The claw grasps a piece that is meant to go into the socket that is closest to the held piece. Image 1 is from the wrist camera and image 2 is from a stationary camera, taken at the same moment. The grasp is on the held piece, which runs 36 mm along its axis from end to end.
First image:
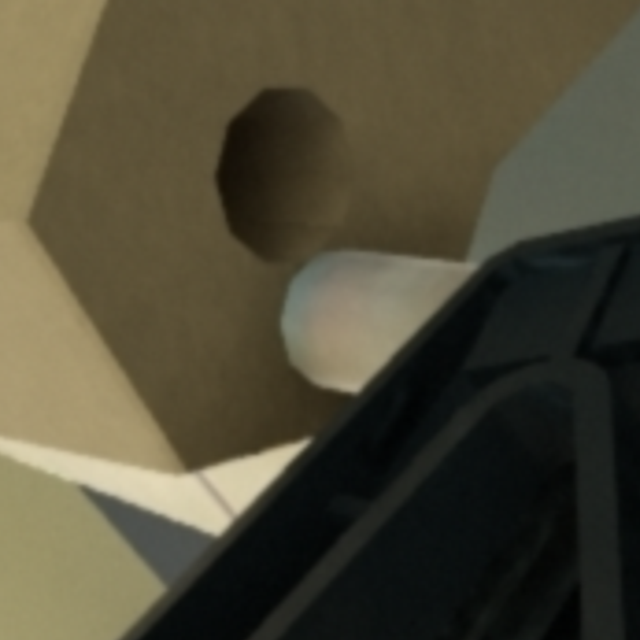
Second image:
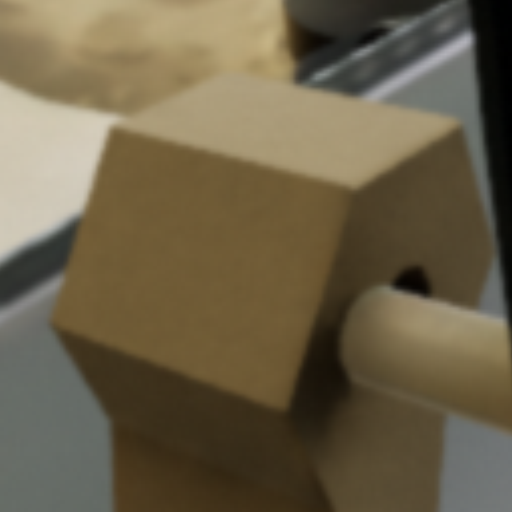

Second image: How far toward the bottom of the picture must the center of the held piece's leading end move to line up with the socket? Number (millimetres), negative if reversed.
-1.5
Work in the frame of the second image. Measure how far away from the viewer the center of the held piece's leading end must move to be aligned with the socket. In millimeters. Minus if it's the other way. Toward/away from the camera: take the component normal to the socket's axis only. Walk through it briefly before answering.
The second image: leading end at (360, 331), socket at (401, 323)
The first image: leading end at (325, 316), socket at (287, 175)
Let g be the gap along the axis, d the offset away from the second image's camera, and s the offset downward in the second image
s ≈ 1.5 mm
In the second image it looks -2.6 mm out along the axis: 0.91 g + 0.4 d = -2.6
In the first image it looks 7.4 mm across the axis (down is positive): -0.99 d - 0.16 s = 7.4
Solving: g = 0.5 mm, d = -7.7 mm
Answer: 7.7
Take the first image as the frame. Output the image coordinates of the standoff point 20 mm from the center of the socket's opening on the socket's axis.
(566, 190)
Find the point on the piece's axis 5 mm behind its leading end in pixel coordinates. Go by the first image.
(388, 325)
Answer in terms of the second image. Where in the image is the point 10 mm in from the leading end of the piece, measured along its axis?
(487, 370)
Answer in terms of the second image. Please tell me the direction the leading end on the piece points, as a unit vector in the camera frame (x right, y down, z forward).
[-0.73, -0.21, 0.65]
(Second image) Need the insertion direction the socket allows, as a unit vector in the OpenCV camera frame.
[-0.74, -0.23, 0.63]
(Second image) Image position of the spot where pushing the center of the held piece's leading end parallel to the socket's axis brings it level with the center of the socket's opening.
(353, 329)
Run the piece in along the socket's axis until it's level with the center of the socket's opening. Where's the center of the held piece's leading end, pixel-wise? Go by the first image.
(319, 315)
